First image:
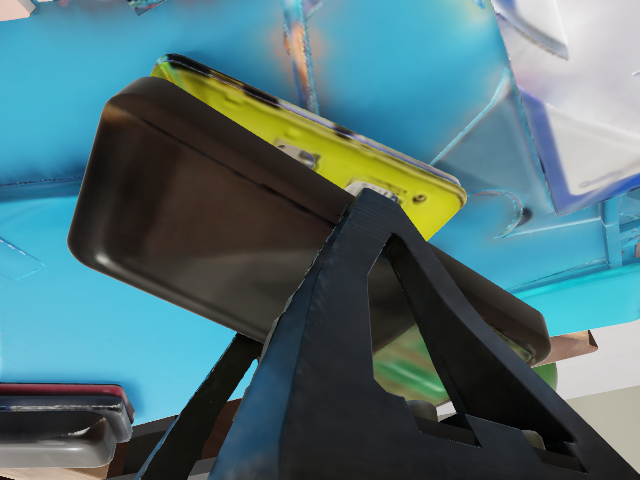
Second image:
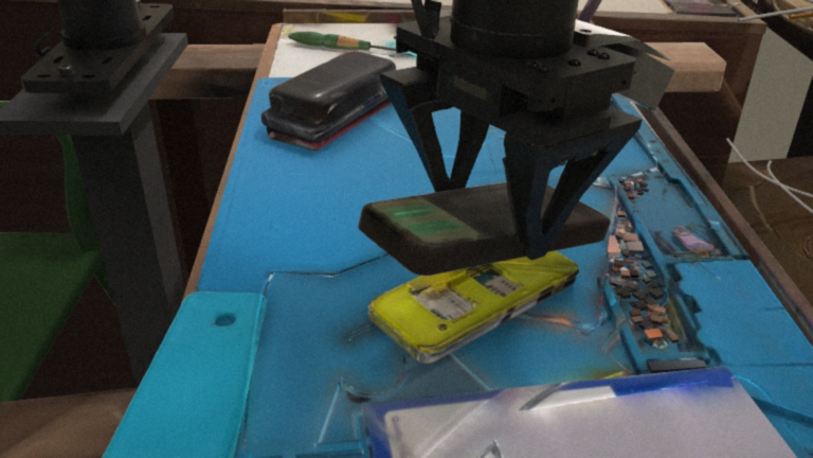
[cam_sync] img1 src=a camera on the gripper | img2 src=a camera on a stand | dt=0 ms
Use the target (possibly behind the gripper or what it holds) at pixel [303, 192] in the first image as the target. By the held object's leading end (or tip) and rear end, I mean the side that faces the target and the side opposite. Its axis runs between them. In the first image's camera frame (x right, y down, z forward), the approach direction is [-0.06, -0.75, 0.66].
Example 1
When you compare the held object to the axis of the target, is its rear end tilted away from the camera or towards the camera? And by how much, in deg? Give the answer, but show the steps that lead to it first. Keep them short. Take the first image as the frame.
Leading end at [315, 272]
10 mm back along its center line: [310, 297]
If it were straight, that would be at [317, 299]
The difference has a component of 1.6 px towards the camera
At about 1.91 px/mm, that's 1.6 / 1.91 = 0.8 mm
Its rear end leans asin(0.8 / 10) = 5° that way, so its leading end points away from the camera
Answer: towards, 5 degrees
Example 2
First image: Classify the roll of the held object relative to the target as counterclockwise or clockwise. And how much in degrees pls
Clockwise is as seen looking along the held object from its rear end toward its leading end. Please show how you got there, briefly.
Across its leading end, its midline runs from [104, 157] to [475, 359]
Matched to the target, that would run from [100, 169] to [486, 354]
So it's rolled about 4° clockwise
Answer: clockwise, 4 degrees
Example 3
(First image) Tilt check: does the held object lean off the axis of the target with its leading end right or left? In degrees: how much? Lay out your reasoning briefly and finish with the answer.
Leading end at [315, 272]
10 mm back along its center line: [310, 297]
If it were straight, that would be at [317, 299]
The difference has a component of 6.8 px left
At about 3.38 px/mm, that's 6.8 / 3.38 = 2.0 mm
Its rear end leans asin(2.0 / 10) = 12° that way, so its leading end points right
Answer: right, 12 degrees
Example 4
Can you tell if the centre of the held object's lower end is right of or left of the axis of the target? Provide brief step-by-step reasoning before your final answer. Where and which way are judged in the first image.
Leading end at [315, 272], target at [303, 192]
Gap along the axis ≈ 37.1 mm
Pushed straight on, it lands at [310, 191]
Its miss has a component of 7.3 px right
Scale that way ≈ 2.74 px/mm
Offset = 7.3 / 2.74 = 2.7 mm
Answer: right
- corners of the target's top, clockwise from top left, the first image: [154, 58], [476, 194], [393, 274], [117, 190]
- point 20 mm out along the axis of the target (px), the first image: [305, 233]
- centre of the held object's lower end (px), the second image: [482, 231]
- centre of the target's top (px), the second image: [478, 283]
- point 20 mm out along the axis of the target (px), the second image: [481, 254]
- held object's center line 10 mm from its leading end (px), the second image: [486, 214]
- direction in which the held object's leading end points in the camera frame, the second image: [-0.16, 0.90, 0.40]
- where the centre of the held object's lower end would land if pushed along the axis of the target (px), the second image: [478, 286]
